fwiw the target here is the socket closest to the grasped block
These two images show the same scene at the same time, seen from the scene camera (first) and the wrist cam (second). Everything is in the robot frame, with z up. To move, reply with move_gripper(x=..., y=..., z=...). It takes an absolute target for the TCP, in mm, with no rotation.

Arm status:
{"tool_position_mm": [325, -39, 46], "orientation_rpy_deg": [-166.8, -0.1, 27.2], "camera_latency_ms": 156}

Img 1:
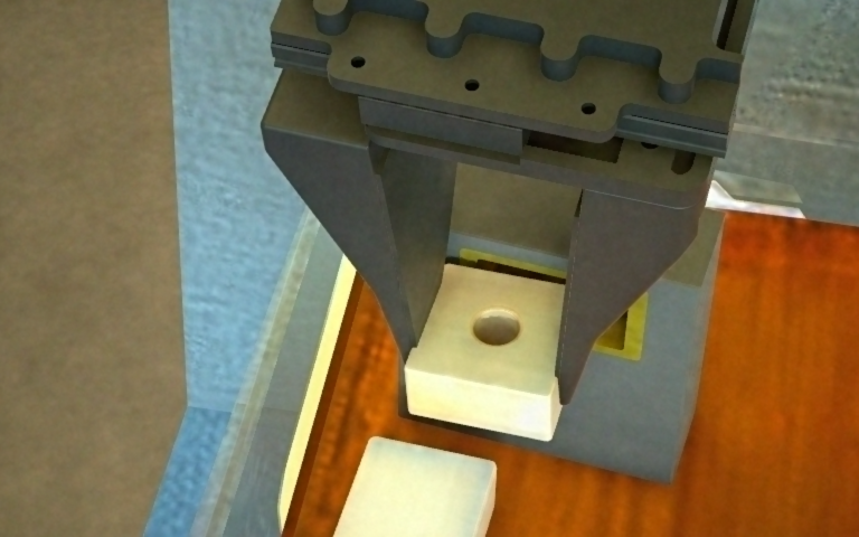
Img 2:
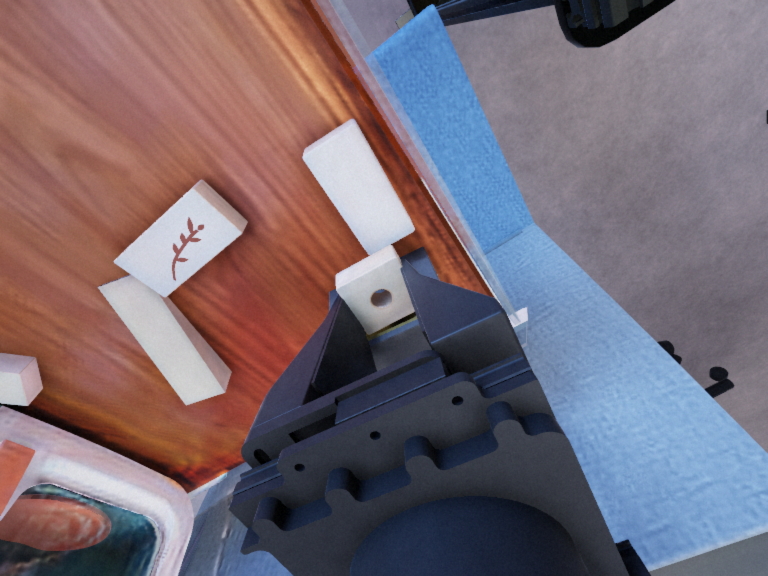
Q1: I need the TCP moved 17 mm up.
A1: move_gripper(x=325, y=-39, z=63)
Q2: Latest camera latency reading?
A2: 156 ms
